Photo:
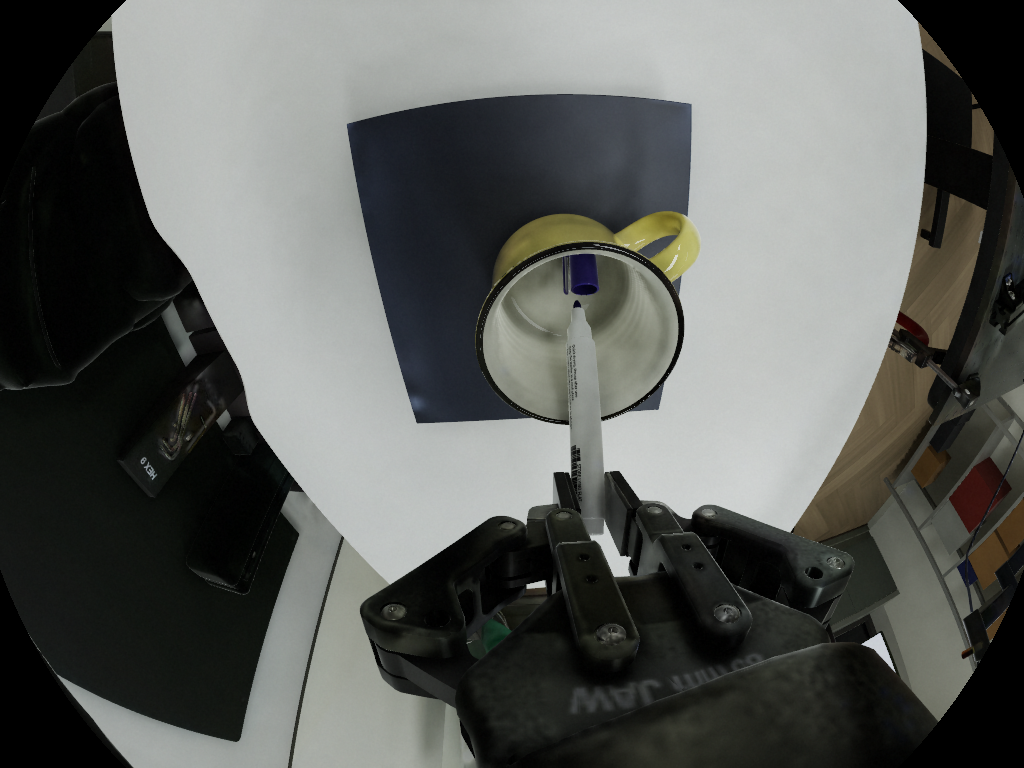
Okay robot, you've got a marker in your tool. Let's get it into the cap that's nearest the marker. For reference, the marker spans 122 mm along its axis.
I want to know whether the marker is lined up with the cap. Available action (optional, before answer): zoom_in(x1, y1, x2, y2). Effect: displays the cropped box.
zoom_in(530, 260, 630, 360)
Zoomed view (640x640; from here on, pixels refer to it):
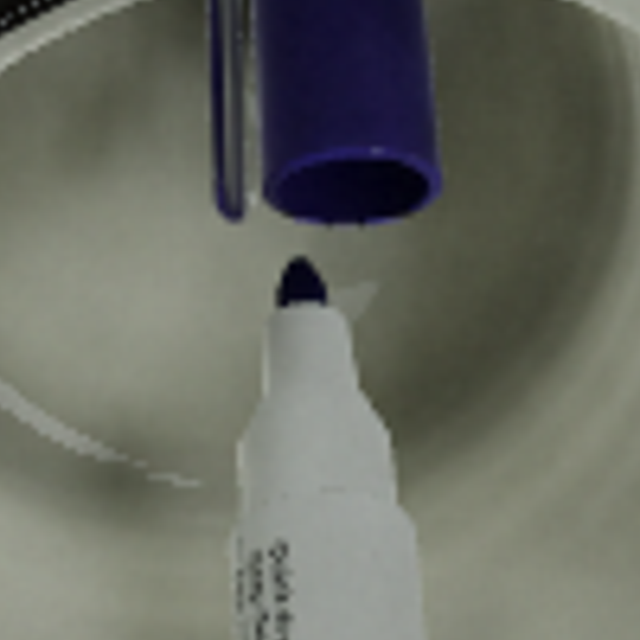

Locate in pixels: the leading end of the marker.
(298, 259)

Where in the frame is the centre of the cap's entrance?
(352, 190)

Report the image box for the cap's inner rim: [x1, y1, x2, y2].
[276, 157, 429, 222]

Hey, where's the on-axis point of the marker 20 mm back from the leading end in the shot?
(315, 451)

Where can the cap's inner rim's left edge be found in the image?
(275, 195)

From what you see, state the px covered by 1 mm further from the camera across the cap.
4.9

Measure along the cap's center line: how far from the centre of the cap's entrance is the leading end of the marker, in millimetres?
5 mm

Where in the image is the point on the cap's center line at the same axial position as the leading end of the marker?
(356, 242)

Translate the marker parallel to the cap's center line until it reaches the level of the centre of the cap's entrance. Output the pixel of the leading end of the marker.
(295, 208)

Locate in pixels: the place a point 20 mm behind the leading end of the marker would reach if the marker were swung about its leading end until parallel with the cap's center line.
(310, 479)

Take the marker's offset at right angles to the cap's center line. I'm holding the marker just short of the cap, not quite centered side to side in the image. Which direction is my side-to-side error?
Leftward.

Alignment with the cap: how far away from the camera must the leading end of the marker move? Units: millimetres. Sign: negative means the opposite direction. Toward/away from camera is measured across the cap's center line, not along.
-3

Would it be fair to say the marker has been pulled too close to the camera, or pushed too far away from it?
pushed

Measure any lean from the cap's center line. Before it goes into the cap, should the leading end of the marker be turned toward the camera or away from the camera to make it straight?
toward

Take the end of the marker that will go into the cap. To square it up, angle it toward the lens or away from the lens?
Toward the lens

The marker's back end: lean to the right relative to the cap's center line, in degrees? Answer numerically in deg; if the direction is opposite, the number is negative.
1.6

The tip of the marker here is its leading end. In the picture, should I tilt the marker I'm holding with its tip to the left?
No
